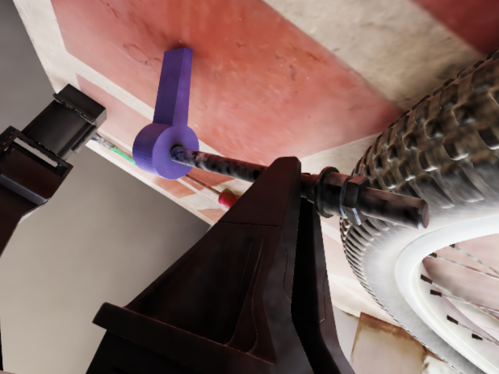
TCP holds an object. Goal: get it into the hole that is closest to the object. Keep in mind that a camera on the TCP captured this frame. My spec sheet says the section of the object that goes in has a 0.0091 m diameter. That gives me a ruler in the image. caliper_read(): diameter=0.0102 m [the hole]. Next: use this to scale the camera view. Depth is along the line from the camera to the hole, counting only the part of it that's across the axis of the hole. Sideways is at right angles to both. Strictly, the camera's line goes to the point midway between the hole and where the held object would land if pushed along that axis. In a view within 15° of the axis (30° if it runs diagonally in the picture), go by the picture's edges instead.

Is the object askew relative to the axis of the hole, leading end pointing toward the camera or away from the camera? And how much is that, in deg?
0°
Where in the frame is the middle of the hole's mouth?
(177, 151)
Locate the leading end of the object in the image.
(175, 153)
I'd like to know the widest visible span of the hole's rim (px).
17
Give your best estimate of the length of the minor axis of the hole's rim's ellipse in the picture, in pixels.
14
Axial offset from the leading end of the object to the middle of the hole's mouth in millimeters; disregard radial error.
1.2 mm
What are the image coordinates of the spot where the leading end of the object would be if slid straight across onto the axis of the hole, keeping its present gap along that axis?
(178, 151)
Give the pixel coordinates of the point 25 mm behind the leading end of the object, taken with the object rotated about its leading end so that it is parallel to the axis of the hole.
(199, 159)
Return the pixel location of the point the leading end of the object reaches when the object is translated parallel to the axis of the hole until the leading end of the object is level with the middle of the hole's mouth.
(174, 153)
